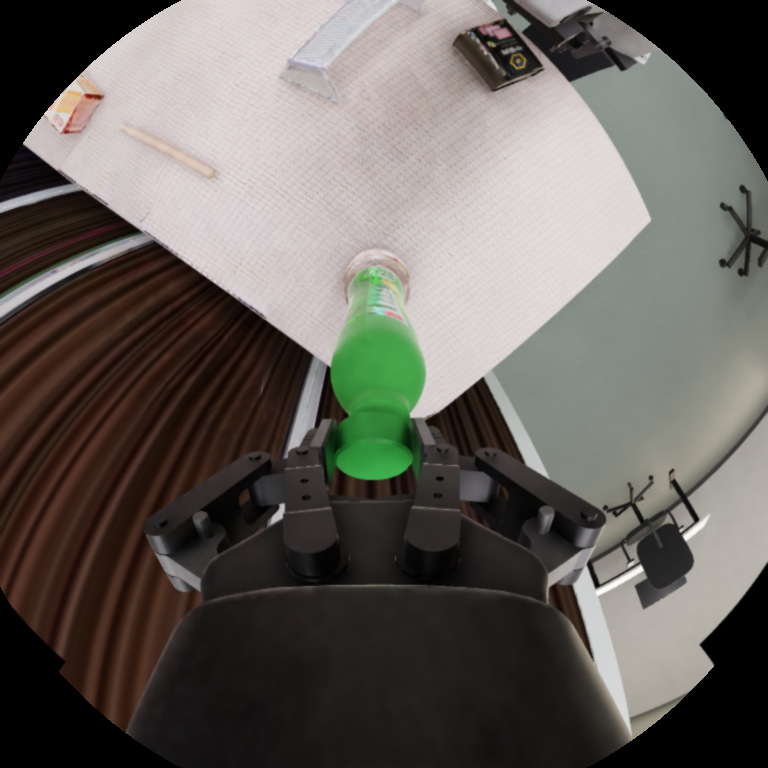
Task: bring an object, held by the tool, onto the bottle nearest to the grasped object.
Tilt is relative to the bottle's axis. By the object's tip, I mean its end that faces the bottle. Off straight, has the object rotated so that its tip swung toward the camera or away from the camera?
Toward the camera
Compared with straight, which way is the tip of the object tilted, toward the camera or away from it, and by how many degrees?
Toward the camera, 9°
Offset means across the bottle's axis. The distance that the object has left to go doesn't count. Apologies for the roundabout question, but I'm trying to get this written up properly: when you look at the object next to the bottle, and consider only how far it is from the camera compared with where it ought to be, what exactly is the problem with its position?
It's too far from the camera
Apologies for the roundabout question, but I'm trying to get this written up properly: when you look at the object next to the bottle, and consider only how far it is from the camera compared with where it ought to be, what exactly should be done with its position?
Move it closer to the camera
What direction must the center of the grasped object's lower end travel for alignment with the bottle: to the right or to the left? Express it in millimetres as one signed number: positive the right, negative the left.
4
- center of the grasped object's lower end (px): (373, 435)
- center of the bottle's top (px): (380, 425)
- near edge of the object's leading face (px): (372, 411)
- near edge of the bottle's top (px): (379, 401)
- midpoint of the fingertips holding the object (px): (373, 439)
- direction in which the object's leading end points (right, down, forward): [-0.03, -0.70, 0.71]
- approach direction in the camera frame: [-0.03, -0.57, 0.82]
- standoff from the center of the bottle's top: 4 mm
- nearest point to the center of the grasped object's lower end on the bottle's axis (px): (380, 431)
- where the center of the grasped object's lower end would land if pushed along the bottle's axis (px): (373, 429)
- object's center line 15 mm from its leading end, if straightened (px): (373, 456)
